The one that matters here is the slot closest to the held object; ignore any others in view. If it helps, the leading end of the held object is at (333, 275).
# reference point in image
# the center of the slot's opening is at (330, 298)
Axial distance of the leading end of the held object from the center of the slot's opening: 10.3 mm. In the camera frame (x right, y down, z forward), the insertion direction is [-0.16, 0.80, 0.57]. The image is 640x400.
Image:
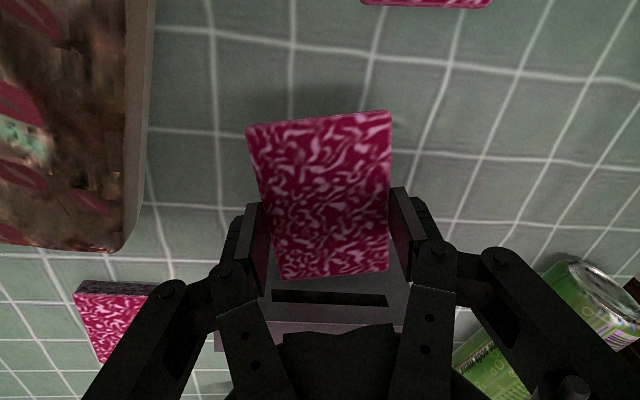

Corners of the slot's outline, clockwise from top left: (271, 288), (385, 294), (389, 307), (270, 301)
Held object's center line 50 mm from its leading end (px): (325, 199)
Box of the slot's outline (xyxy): [270, 288, 389, 307]
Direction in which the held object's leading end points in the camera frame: [0.10, 0.81, 0.57]
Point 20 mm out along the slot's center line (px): (337, 272)
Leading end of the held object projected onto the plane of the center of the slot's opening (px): (330, 288)
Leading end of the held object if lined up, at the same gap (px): (334, 285)
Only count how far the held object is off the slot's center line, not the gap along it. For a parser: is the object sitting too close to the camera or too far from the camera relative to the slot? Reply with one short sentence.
It is too far from the camera.
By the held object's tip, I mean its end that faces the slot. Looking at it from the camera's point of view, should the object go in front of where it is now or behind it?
front
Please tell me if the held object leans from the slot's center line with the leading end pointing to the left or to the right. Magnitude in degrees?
Right, 15°
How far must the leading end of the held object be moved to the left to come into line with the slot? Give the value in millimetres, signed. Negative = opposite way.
-1.5
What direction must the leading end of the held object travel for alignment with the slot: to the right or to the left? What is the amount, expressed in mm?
Right, 1.5 mm
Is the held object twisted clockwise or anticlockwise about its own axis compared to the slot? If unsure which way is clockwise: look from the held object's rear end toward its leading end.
Clockwise
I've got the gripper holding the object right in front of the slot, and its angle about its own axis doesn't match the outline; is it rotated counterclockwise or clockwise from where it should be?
It's rotated 2° clockwise from where it should be.
